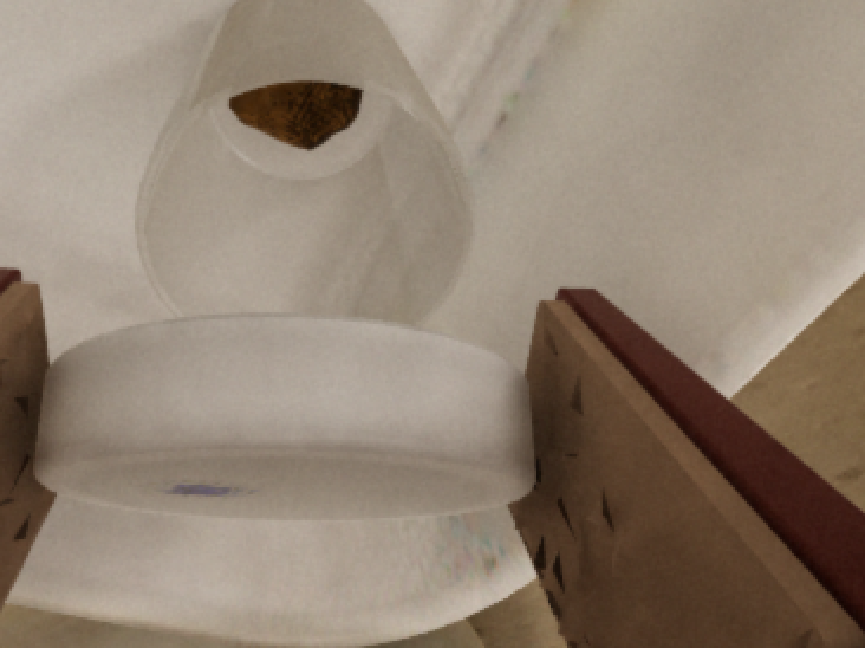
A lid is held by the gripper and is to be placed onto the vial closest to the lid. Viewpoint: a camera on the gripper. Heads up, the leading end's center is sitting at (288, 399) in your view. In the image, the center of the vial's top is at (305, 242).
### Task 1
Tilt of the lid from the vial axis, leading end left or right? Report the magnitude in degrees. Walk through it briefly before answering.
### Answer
Leading end at (288, 399)
10 mm back along its center line: (285, 508)
If it were straight, that would be at (288, 482)
The difference has a component of 3.7 px left
At about 11.6 px/mm, that's 3.7 / 11.6 = 0.3 mm
Its rear end leans asin(0.3 / 10) = 2° that way, so its leading end points right
=> Right, 2°
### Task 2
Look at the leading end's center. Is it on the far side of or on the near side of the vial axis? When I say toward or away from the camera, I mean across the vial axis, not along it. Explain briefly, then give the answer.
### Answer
Leading end at (288, 399), vial at (305, 242)
Gap along the axis ≈ 22.3 mm
Pushed straight on, it lands at (289, 270)
Its miss has a component of 28.2 px to the far side
Scale that way ≈ 7.22 px/mm
Offset = 28.2 / 7.22 = 3.9 mm
=> Far side
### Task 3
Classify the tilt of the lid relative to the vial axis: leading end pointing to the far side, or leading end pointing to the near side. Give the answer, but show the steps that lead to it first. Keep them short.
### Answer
If it were straight, the lid would be seen about 43° from end-on
It's seen about 74° from end-on
Its rear end leans 74 - 43 = 31° to the far side, so its leading end points to the near side
=> Near side
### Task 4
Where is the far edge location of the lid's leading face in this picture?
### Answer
(295, 447)
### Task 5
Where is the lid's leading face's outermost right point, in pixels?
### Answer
(519, 403)
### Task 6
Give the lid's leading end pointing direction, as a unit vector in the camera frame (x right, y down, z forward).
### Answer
[0.02, -0.92, 0.38]
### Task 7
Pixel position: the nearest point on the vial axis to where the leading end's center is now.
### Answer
(310, 367)
